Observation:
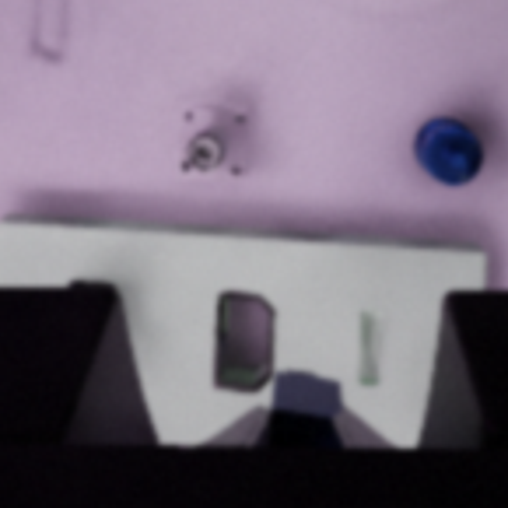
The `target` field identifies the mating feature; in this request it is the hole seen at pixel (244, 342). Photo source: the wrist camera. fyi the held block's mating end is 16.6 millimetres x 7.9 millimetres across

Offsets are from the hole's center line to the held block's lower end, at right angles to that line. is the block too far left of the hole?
no
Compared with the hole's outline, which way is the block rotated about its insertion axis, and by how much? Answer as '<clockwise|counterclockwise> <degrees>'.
clockwise 4.7
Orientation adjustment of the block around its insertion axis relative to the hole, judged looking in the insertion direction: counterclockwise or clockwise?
counterclockwise
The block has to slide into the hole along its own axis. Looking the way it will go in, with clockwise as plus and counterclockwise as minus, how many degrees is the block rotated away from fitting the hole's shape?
+4.7°
